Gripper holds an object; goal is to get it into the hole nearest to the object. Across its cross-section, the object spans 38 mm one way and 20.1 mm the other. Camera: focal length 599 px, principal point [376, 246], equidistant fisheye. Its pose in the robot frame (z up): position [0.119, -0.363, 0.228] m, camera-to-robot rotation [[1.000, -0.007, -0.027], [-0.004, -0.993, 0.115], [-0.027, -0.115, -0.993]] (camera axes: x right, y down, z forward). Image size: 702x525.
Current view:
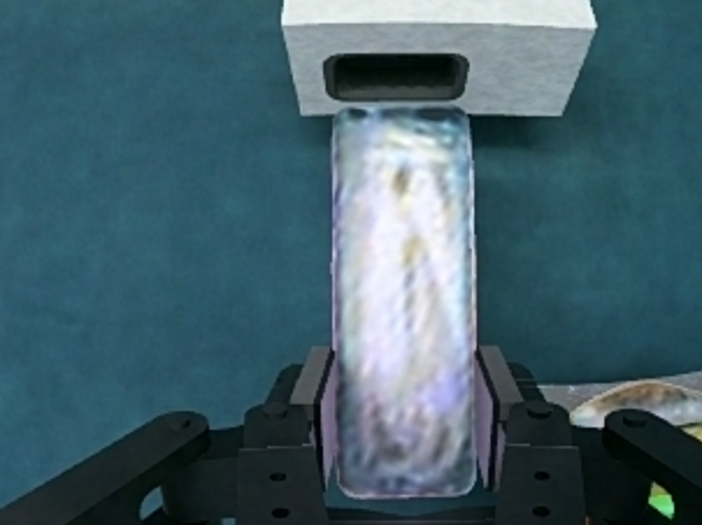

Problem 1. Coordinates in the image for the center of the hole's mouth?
[395, 78]
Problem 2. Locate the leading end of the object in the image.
[399, 114]
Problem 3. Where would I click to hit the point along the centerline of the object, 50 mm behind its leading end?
[403, 288]
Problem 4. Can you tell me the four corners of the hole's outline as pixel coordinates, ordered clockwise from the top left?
[329, 57], [461, 56], [455, 98], [335, 99]
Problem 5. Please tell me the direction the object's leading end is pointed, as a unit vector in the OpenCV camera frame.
[-0.01, -0.98, 0.22]
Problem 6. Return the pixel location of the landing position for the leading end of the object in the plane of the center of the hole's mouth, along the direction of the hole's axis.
[398, 69]
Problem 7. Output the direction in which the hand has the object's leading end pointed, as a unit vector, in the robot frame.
[-0.01, 0.99, -0.11]
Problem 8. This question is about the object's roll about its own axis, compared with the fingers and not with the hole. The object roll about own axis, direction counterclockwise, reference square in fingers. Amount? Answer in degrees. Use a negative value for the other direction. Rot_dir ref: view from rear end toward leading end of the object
1
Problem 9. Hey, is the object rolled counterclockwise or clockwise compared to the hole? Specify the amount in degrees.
counterclockwise, 2°
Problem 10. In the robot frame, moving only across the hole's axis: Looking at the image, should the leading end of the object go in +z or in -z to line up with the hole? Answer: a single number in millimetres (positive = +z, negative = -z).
-4
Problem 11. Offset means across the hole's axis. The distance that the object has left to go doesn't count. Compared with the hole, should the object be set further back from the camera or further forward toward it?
Further back
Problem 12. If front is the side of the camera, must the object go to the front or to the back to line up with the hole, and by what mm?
To the back, 4 mm.
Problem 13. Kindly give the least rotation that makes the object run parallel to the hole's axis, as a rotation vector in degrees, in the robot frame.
[-10, 0, -1]
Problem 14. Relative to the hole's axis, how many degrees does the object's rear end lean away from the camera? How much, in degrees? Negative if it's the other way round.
10
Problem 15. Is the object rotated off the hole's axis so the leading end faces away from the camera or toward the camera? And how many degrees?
toward, 10°
